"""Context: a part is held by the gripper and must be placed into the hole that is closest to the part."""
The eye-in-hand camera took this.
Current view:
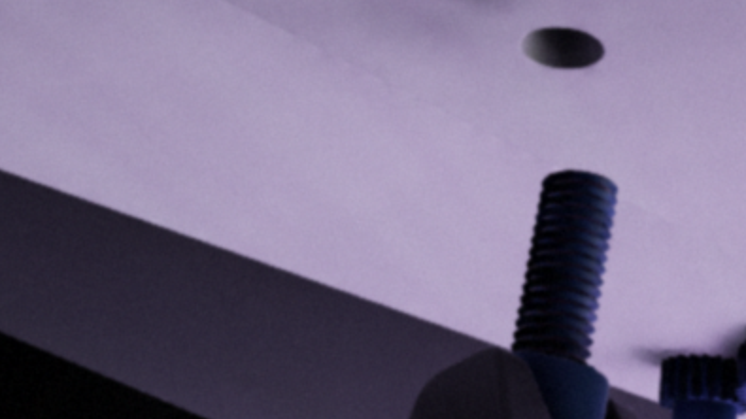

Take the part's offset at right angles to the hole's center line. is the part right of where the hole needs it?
yes
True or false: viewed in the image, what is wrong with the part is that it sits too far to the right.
True
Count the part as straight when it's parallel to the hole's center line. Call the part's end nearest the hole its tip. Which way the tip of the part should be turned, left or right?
It should be turned to the left.
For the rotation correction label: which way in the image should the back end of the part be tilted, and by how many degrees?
Right, 4°
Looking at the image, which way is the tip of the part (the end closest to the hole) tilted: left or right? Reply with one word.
right
